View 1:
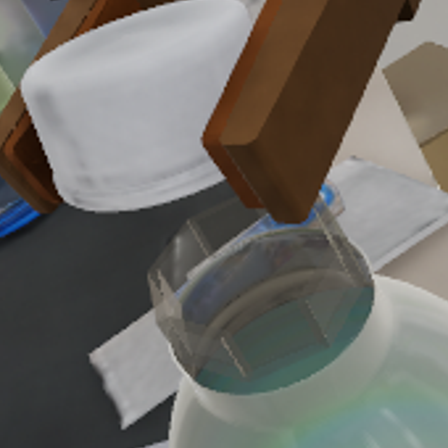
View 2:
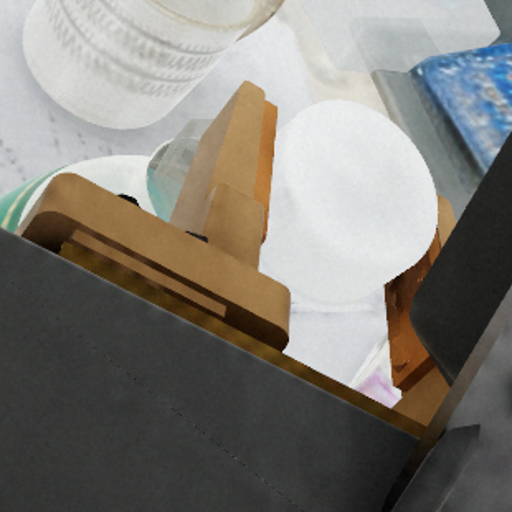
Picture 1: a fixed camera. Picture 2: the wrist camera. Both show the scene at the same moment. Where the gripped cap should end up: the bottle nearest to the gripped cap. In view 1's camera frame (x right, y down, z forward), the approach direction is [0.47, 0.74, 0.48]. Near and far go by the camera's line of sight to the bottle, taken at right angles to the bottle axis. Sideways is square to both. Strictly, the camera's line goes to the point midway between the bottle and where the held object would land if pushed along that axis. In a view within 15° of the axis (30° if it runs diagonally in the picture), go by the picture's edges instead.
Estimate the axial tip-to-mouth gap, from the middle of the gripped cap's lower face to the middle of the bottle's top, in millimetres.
8.6 mm

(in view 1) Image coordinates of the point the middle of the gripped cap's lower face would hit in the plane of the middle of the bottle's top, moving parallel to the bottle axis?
[195, 199]

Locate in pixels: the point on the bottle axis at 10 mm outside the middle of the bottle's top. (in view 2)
[268, 140]

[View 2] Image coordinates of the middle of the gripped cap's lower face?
[312, 219]

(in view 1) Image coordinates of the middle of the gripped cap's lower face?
[168, 151]

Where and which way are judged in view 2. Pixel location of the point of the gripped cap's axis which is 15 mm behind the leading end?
[363, 181]

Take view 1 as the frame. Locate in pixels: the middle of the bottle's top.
[239, 255]

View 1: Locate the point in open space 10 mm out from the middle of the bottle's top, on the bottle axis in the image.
[204, 192]

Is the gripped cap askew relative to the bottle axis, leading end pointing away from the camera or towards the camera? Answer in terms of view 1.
Towards

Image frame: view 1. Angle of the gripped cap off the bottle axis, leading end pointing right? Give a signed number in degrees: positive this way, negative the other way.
-10

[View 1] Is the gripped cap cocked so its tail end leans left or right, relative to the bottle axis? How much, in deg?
Right, 10°

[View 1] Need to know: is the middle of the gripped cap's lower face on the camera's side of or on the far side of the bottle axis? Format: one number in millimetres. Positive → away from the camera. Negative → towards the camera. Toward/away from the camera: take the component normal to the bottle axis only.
15.3

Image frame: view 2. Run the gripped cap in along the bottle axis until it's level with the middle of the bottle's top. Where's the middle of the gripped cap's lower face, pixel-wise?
[283, 246]

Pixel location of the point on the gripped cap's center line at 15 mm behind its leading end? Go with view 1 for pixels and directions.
[130, 44]

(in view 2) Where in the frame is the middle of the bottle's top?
[236, 172]

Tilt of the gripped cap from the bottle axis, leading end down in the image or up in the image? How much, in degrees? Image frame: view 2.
Up, 2°

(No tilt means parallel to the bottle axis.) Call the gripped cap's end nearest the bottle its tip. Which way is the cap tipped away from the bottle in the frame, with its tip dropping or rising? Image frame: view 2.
rising
